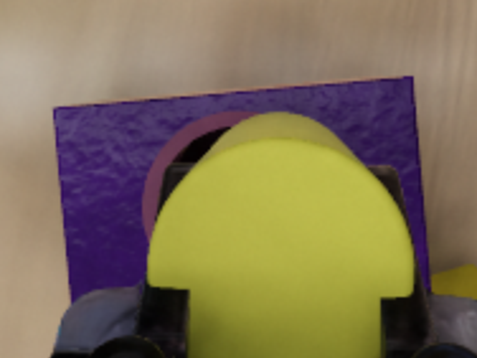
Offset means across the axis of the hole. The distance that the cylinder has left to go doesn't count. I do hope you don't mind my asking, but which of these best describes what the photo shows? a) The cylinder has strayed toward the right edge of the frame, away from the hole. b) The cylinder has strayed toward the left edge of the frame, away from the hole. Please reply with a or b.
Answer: a
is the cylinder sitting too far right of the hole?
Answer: yes
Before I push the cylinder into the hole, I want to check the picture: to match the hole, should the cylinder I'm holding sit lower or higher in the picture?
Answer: lower
